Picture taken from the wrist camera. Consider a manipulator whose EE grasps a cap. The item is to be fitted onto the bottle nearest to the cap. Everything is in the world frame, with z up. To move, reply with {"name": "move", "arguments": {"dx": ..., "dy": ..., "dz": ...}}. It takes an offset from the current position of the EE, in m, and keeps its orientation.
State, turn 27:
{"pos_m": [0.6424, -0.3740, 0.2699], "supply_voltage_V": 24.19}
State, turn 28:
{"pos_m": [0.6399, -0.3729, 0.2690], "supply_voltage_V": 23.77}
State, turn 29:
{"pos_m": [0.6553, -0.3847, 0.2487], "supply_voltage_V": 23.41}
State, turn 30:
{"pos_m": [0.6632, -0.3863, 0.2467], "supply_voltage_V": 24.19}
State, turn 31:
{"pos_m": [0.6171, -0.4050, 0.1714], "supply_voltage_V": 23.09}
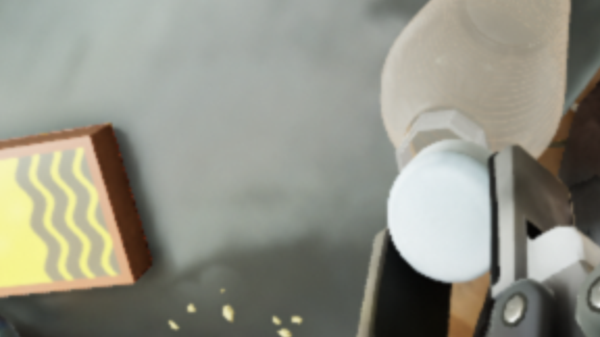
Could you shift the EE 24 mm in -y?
{"name": "move", "arguments": {"dx": 0.0000, "dy": -0.0240, "dz": 0.0000}}
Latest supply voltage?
23.09 V
